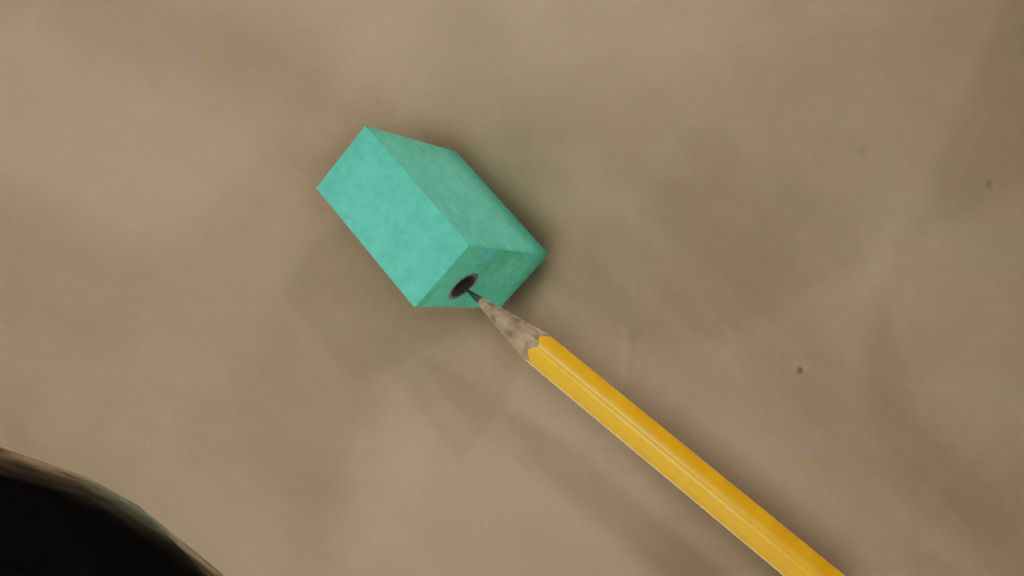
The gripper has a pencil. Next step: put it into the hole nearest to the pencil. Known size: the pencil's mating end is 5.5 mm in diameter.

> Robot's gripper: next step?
Tilt the pencil's back end 9 degrees left, pivoting on its leading end. Move the pencil 1.9 mm away from the camera. Then guide it straight in.
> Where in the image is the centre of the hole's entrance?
(463, 286)
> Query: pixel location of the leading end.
(467, 290)
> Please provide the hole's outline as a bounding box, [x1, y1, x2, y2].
[451, 275, 475, 296]
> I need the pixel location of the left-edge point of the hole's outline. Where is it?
(451, 296)
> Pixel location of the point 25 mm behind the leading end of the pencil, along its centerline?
(556, 364)
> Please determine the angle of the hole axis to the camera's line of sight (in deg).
69
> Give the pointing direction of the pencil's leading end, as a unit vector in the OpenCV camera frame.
[-0.73, -0.59, 0.35]
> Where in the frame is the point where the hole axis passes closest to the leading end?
(469, 293)
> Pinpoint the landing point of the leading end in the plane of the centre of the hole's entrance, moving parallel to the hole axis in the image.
(461, 283)
